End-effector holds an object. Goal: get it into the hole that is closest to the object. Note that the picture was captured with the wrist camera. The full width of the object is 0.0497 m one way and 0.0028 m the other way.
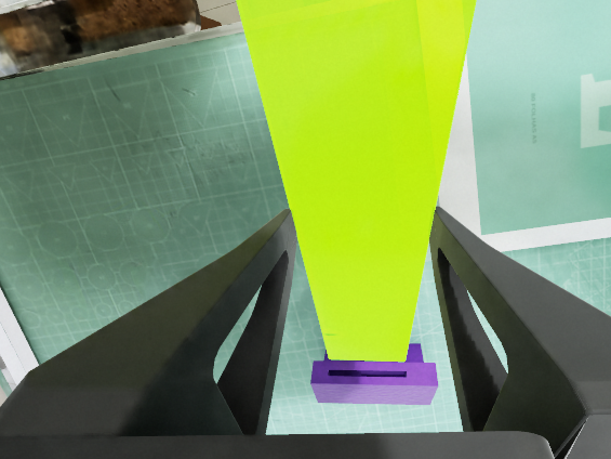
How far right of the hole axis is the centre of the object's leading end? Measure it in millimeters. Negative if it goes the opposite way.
0
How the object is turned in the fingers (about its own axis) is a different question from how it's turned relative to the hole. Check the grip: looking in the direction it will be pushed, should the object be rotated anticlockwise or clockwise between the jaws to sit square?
It should be rotated anticlockwise between the jaws.
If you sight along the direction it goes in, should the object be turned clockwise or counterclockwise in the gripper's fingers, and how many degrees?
Counterclockwise, 2 degrees
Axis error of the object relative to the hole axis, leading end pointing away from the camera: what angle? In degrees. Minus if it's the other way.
+1
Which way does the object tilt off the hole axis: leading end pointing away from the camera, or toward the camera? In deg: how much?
1 deg away
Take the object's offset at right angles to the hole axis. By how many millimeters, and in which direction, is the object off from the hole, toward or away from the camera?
7 mm away from the camera
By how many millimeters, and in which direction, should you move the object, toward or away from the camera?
7 mm toward the camera
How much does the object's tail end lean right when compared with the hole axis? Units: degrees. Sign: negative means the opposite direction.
0
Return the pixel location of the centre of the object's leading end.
(367, 358)
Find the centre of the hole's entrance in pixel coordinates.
(367, 373)
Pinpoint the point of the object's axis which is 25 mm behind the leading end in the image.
(366, 343)
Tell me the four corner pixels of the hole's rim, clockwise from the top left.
(328, 369), (406, 371), (406, 377), (327, 375)
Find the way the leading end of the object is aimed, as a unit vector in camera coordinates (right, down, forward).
[0.01, 0.74, 0.67]
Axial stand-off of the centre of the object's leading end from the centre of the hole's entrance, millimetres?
4 mm
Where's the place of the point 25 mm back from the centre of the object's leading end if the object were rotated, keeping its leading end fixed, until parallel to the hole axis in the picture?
(366, 343)
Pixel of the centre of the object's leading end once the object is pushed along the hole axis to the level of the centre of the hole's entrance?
(367, 360)
